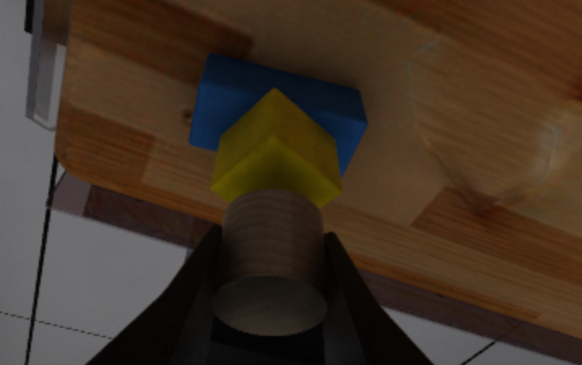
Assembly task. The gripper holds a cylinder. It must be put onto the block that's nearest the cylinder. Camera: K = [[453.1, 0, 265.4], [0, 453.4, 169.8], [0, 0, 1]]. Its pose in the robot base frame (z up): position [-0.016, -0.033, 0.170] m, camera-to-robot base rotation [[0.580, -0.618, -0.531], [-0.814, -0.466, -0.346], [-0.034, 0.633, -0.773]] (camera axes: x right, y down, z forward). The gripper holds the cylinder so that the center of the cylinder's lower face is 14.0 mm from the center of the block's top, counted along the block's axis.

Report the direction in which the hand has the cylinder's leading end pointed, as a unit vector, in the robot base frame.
[0.07, 0.03, -1.00]
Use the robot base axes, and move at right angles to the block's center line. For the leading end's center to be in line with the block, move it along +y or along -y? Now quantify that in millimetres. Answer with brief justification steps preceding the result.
Move right ≈ 0.7 mm, along [0.57, -0.82, 0.00]
Move farther from the camera ≈ 0.0 mm, along [-0.82, -0.57, 0.00]
y: 0.7 × -0.82 + 0.0 × -0.57 = -0.6 mm
Answer: -y, 0.6 mm
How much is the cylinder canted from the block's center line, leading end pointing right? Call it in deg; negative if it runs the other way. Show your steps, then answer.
Leading end at (273, 222)
20 mm back along its center line: (270, 279)
If it were straight, that would be at (271, 275)
The difference has a component of 0.9 px left
At about 3.65 px/mm, that's 0.9 / 3.65 = 0.2 mm
Its back end leans asin(0.2 / 20) = 1° that way, so its leading end points right
Answer: 1
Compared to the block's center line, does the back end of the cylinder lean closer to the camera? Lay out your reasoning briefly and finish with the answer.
If it were straight, the cylinder would be seen about 46° from end-on
It's seen about 50° from end-on
Its back end leans 50 - 46 = 4° farther from the camera, so its leading end points closer to the camera
Answer: no
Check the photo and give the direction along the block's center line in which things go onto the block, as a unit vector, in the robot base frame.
[0.00, 0.00, -1.00]
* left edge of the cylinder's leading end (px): (223, 220)
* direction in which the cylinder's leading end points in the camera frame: [0.05, -0.69, 0.72]
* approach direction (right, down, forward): [0.03, -0.63, 0.77]
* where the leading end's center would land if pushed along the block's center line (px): (273, 192)
